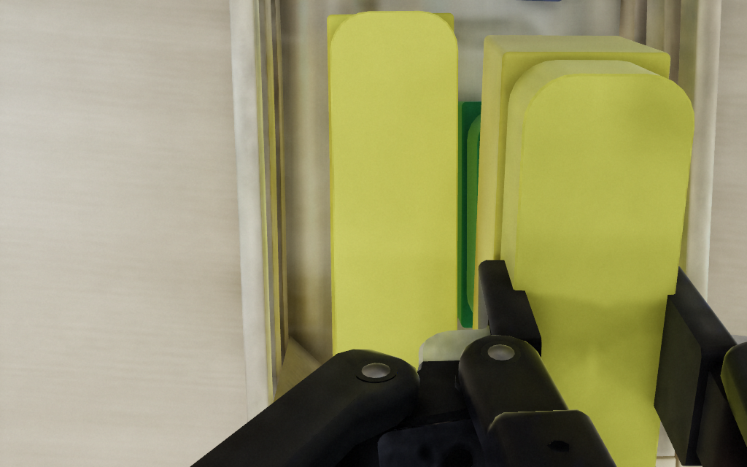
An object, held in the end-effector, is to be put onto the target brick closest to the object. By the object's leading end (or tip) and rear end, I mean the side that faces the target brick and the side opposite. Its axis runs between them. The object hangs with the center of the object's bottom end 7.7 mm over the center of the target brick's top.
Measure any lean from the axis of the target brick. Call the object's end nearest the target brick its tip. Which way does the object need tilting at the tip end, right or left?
Left
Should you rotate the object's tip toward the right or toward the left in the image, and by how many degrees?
Toward the left, 3°
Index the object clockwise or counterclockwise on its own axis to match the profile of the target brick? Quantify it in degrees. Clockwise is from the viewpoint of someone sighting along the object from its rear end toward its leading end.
Counterclockwise, 1°
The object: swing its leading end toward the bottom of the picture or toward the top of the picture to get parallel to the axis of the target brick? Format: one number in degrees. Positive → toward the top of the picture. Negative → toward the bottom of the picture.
-8
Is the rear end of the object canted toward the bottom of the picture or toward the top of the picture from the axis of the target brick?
Down
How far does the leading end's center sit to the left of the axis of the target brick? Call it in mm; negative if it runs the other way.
-0.2
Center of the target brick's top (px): [533, 228]
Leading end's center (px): [540, 234]
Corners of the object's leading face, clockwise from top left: [484, 34], [622, 35], [589, 409], [469, 407]
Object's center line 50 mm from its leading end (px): [581, 314]
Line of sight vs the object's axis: 20°
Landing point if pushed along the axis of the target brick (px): [534, 229]
